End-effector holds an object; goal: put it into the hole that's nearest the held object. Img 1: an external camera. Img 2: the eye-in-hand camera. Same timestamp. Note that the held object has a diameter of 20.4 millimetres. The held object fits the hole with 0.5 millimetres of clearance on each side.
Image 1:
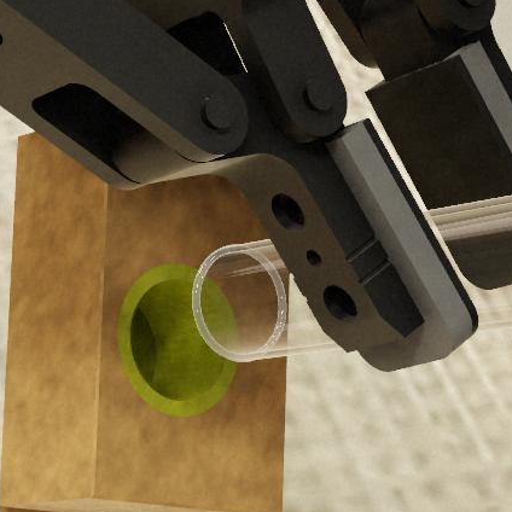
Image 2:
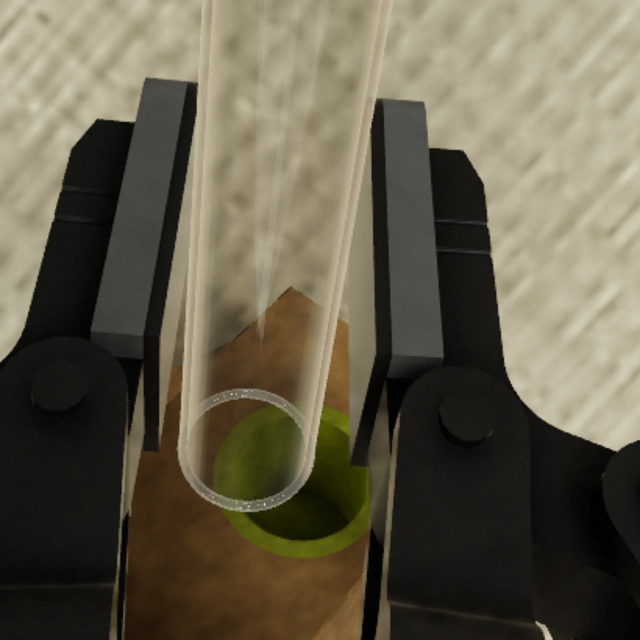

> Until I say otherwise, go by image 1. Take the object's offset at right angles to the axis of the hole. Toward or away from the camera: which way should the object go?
Toward the camera

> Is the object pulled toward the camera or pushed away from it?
pushed

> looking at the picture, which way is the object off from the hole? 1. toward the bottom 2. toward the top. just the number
2

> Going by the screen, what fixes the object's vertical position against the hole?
Bring it lower
